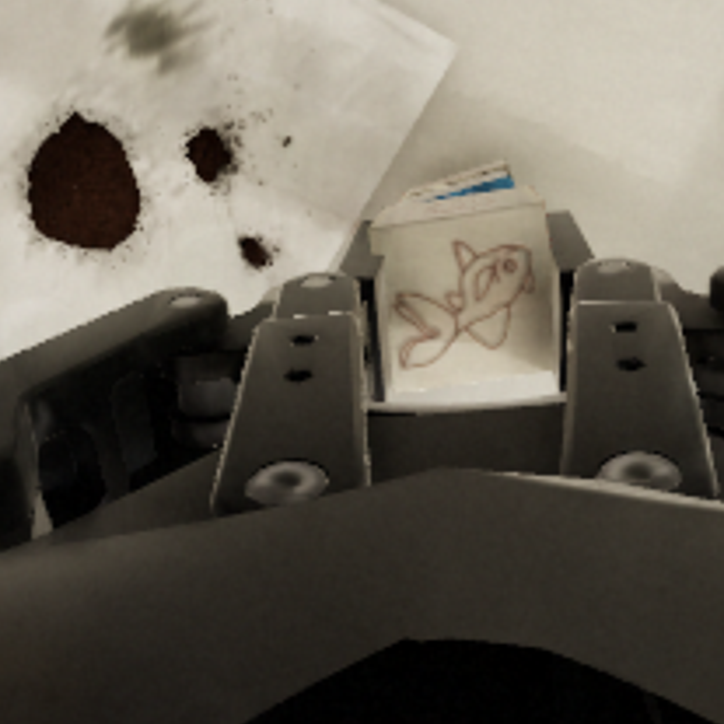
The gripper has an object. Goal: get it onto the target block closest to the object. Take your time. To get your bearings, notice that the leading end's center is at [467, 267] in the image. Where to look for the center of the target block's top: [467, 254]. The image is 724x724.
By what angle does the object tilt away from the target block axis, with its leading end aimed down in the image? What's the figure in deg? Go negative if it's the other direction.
-1

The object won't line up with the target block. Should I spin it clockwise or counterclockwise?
Spin it 8° counterclockwise.

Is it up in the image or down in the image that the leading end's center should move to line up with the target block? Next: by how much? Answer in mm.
0.2 mm down

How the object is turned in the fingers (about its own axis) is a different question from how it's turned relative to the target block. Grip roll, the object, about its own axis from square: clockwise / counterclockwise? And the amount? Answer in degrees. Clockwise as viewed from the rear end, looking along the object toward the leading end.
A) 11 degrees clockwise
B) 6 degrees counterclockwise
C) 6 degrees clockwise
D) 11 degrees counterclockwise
B

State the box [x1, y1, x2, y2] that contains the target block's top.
[386, 173, 548, 331]

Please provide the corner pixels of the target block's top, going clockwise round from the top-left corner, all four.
[386, 212], [512, 173], [548, 295], [423, 331]

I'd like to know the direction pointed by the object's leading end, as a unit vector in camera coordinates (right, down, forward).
[0.13, -0.08, 0.99]

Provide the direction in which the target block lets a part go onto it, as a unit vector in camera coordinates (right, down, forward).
[0.13, -0.05, 0.99]

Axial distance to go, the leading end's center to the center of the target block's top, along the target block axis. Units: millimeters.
Can't tell exactly from nearly end-on: roughly 16 to 34 mm. A side view would help.

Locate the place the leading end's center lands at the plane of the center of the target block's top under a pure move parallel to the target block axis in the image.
[467, 253]

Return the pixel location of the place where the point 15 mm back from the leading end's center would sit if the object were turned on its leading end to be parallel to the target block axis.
[467, 281]
